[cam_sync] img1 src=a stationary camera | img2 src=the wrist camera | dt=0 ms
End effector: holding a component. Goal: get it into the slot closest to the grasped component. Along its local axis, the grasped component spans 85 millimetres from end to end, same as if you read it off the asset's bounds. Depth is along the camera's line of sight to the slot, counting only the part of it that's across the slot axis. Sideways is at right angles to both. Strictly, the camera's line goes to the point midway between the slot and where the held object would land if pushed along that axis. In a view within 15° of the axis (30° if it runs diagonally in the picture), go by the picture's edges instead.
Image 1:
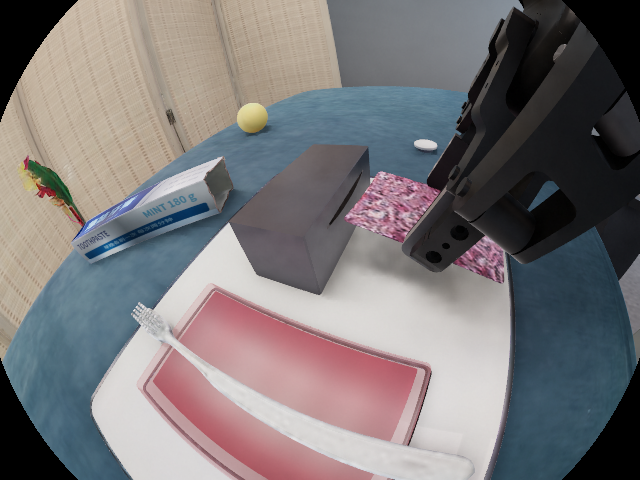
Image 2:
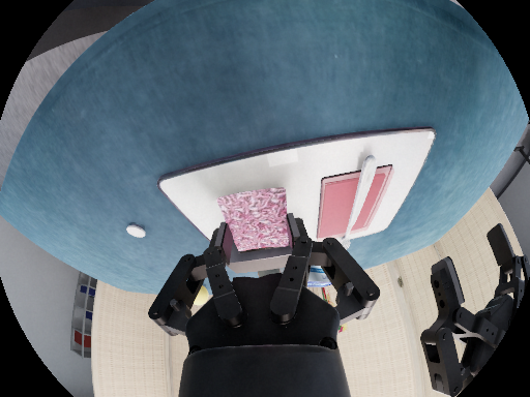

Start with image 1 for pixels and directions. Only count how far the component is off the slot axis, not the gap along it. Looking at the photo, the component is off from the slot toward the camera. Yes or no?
Yes
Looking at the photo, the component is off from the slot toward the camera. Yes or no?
Yes
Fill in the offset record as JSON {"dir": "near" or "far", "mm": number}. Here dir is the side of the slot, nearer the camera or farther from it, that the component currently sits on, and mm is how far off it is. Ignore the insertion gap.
{"dir": "near", "mm": 4.0}
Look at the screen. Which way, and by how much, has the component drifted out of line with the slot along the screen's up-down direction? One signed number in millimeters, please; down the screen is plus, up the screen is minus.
-3.0 mm
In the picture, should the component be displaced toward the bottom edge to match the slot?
Yes
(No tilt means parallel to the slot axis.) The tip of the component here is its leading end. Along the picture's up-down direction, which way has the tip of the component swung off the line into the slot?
Upward
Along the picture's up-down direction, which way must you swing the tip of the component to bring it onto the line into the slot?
Downward
